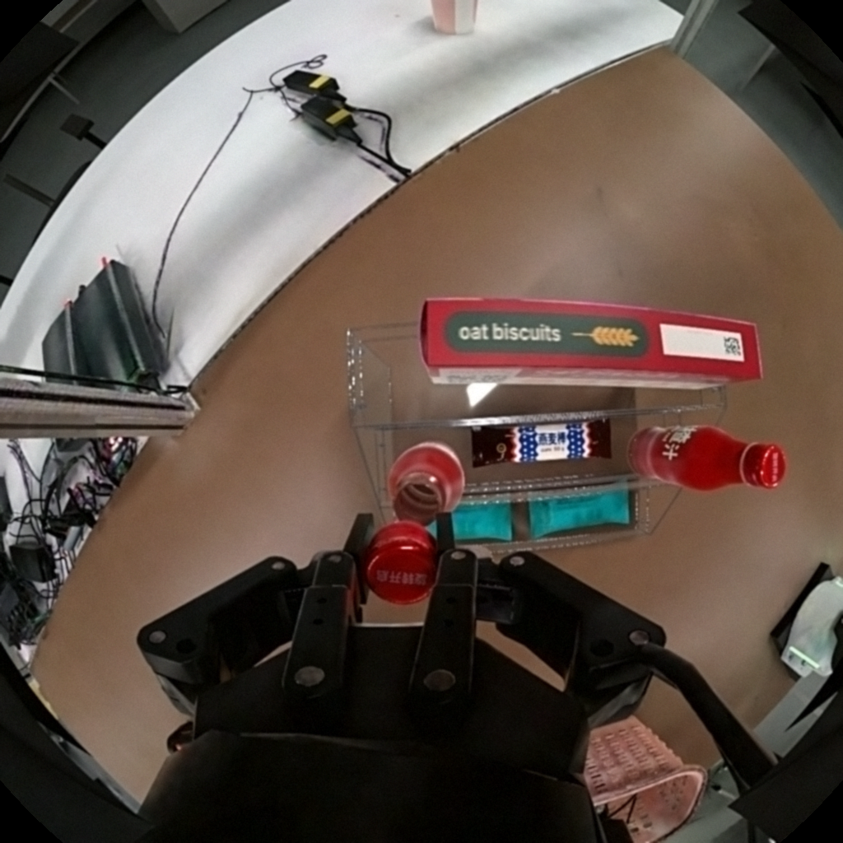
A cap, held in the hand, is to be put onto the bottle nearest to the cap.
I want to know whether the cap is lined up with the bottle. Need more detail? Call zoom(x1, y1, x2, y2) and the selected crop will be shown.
zoom(320, 430, 490, 600)
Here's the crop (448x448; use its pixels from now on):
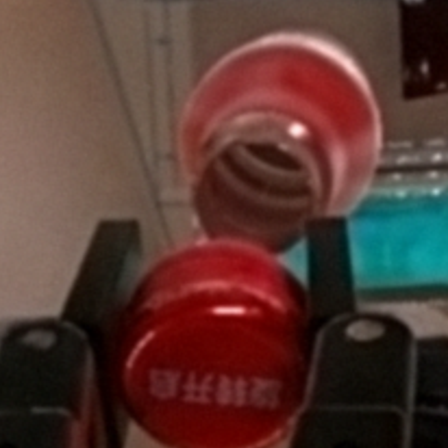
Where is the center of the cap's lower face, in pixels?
(221, 321)
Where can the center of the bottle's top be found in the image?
(253, 200)
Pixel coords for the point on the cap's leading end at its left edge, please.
(129, 320)
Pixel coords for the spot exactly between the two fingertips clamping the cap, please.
(226, 277)
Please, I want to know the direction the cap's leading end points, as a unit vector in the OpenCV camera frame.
[0.00, -0.17, 0.99]
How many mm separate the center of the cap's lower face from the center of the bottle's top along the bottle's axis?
Unclear from nearly end-on: probably 32 to 52 mm. A side view would settle it.
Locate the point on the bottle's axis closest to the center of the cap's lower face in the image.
(230, 248)
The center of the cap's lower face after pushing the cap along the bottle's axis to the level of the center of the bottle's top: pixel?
(245, 260)
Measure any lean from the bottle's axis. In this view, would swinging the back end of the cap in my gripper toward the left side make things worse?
No
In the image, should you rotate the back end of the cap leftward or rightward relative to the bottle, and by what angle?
Leftward, 5°
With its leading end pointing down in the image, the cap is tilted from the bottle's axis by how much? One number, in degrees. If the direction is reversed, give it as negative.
-11
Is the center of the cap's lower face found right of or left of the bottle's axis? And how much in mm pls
1.6 mm left
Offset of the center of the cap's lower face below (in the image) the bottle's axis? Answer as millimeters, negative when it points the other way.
+11.6
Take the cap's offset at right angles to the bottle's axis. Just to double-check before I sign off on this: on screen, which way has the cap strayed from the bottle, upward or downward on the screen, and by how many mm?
Downward, 11.6 mm
